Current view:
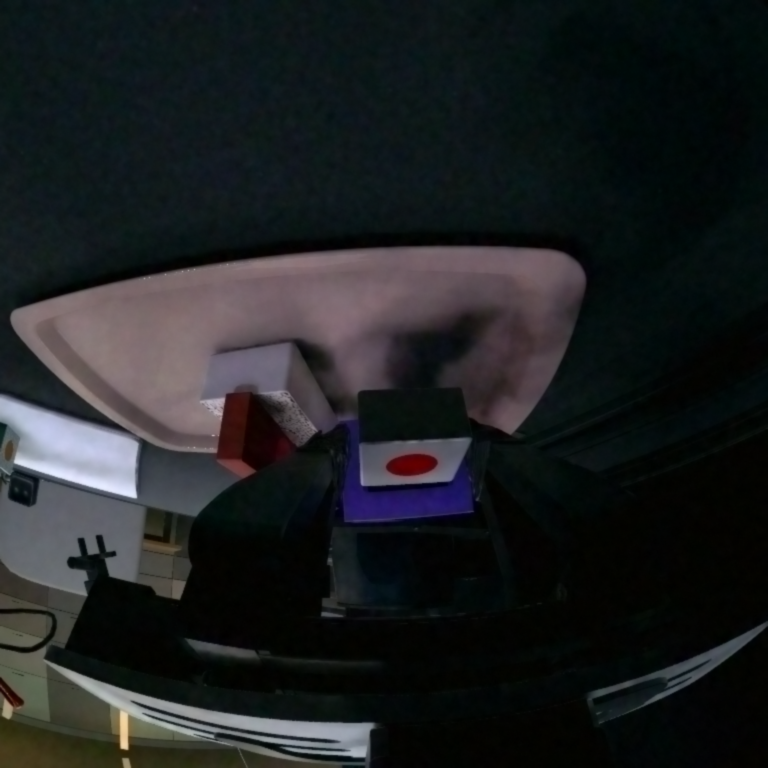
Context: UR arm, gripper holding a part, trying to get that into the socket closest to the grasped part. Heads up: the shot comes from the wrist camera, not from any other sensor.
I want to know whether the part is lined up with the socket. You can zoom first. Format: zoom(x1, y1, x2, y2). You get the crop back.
zoom(310, 350, 510, 550)
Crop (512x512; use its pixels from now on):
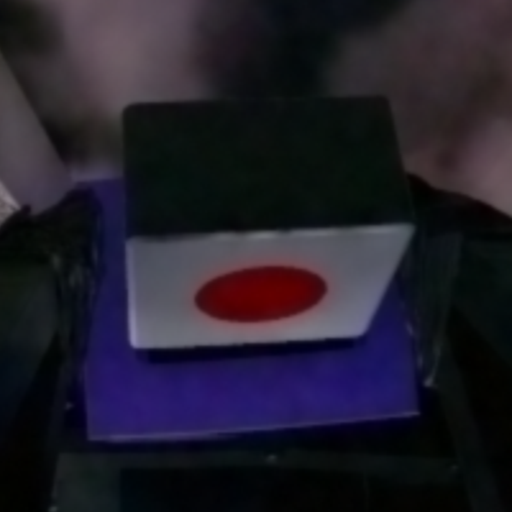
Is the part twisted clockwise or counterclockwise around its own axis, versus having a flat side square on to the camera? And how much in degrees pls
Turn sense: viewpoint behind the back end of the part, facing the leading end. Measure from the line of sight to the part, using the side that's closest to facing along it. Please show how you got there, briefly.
Across its leading end, its midline runs from (128, 292) to (357, 280)
Square to the camera, that would run from (130, 271) to (358, 301)
So it's rolled about 12° counterclockwise
Final answer: 12 deg counterclockwise
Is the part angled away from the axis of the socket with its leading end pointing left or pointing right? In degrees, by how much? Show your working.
Leading end at (244, 287)
30 mm back along its center line: (257, 188)
If it were straight, that would be at (242, 267)
The difference has a component of 15.6 px right
At about 7.56 px/mm, that's 15.6 / 7.56 = 2.1 mm
Its back end leans asin(2.1 / 30) = 4° that way, so its leading end points left
Final answer: 4 deg left
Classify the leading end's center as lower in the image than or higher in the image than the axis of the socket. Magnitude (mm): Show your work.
Leading end at (244, 287), socket at (246, 292)
Gap along the axis ≈ 5.7 mm
Pushed straight in, it lands at (244, 290)
Its miss has a component of 2.2 px up in the image
Scale that way ≈ 5.98 px/mm
Offset = 2.2 / 5.98 = 0.4 mm
Final answer: 0.4 mm higher
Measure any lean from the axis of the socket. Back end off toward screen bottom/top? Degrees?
Toward screen top, 21°
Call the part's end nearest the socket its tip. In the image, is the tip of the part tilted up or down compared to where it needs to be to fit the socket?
down
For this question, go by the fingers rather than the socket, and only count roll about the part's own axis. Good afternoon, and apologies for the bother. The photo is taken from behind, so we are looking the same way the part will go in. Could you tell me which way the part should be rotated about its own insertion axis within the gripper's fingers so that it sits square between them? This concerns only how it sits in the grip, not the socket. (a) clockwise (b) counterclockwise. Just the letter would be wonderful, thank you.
a
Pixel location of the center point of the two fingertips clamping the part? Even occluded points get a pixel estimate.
(251, 202)
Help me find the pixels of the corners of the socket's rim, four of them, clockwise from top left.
(128, 236), (355, 218), (367, 347), (135, 365)
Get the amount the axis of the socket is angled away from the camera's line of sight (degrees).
5
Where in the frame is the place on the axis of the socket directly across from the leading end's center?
(246, 289)
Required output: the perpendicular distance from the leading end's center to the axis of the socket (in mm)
0.5
